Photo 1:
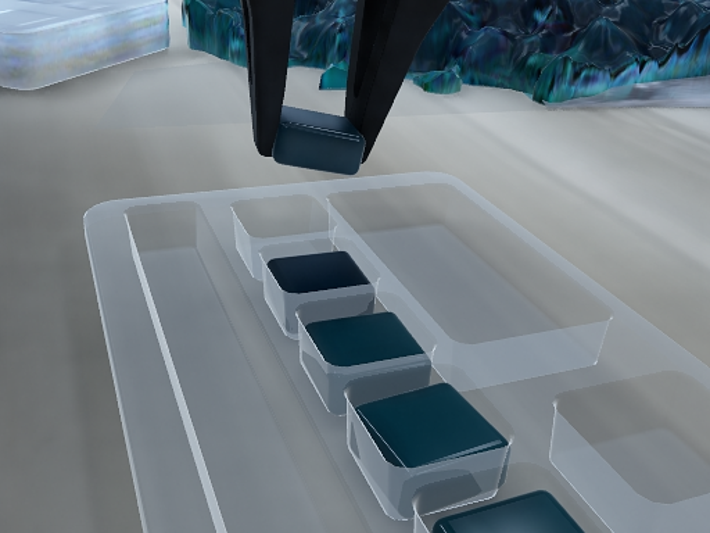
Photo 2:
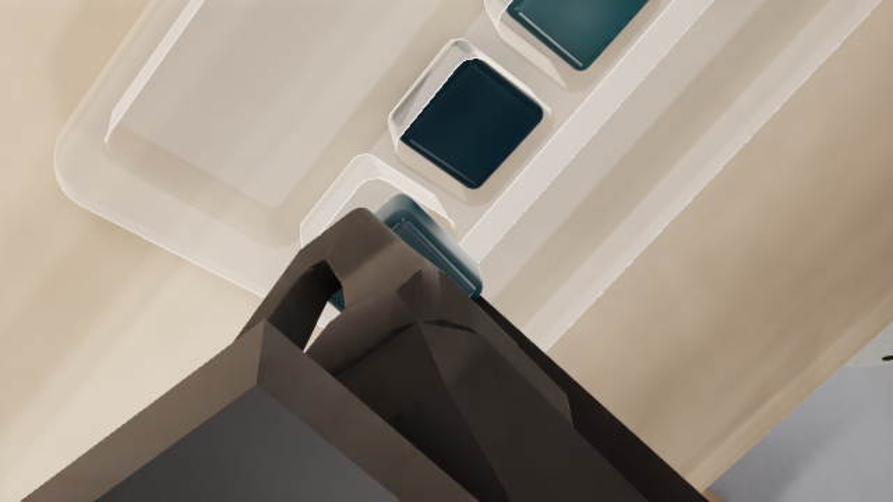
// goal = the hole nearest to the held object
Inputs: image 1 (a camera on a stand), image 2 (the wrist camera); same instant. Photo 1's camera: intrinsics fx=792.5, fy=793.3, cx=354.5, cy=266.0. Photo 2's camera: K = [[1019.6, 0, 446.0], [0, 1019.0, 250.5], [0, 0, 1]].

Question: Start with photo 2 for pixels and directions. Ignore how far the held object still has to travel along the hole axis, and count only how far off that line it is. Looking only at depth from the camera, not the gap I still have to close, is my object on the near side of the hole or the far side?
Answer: It's on the near side.

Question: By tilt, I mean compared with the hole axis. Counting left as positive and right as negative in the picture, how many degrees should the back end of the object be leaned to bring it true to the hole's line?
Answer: -8°

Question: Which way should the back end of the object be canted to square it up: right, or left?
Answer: It should be canted right.

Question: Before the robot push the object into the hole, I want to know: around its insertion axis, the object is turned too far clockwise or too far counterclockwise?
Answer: Too far clockwise

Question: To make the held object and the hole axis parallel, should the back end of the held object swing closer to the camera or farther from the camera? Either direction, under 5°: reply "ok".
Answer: farther

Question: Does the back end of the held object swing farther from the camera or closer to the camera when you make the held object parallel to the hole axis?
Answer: farther
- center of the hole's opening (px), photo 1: (282, 214)
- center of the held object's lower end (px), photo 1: (308, 159)
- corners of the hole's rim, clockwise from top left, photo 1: (228, 201), (310, 193), (340, 228), (251, 239)
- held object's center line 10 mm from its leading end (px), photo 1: (317, 118)
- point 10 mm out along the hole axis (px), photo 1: (283, 177)
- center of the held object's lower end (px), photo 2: (398, 263)
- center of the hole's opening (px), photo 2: (380, 247)
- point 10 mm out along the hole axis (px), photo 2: (390, 277)
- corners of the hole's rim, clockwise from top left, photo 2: (371, 172), (464, 229), (388, 316), (294, 266)
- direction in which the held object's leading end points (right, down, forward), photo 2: [-0.07, -0.45, 0.89]
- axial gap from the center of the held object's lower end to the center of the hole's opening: 16.2 mm
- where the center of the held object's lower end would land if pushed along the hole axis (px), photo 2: (380, 214)
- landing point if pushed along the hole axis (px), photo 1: (307, 222)
